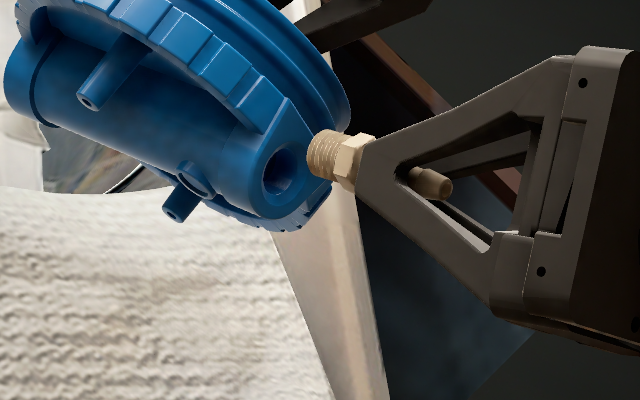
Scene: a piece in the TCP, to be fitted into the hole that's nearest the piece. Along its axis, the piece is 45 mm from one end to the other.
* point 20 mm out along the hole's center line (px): (336, 194)
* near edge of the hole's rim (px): (266, 166)
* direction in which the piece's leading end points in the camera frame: [-0.74, -0.24, 0.63]
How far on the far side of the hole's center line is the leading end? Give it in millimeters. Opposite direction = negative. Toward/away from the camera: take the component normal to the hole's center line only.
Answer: -6.5
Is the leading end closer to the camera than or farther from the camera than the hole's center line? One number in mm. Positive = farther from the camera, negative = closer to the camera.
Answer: -6.5
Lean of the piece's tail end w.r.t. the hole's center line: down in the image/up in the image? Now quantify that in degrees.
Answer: up, 4°
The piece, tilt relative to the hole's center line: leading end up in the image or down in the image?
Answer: down
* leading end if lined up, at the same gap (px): (322, 188)
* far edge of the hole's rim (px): (303, 180)
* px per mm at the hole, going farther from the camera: 2.3
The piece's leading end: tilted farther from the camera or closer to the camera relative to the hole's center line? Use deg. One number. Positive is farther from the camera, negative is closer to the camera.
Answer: 0
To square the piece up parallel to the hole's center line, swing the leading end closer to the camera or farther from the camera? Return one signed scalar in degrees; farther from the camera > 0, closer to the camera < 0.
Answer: 0
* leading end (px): (321, 152)
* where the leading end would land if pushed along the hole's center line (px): (284, 137)
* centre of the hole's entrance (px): (285, 173)
